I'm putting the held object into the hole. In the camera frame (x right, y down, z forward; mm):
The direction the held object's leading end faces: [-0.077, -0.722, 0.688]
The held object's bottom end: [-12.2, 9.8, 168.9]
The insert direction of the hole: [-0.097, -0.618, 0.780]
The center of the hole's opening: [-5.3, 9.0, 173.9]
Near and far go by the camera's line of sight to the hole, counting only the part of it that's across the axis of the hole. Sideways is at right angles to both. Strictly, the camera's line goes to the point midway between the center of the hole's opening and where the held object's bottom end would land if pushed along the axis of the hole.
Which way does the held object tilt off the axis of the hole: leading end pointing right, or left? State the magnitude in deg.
right, 1°
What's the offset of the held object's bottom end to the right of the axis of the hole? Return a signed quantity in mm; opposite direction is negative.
-7.3
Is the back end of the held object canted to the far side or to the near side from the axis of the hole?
far side
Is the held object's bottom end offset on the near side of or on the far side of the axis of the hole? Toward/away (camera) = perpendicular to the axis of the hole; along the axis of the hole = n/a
near side
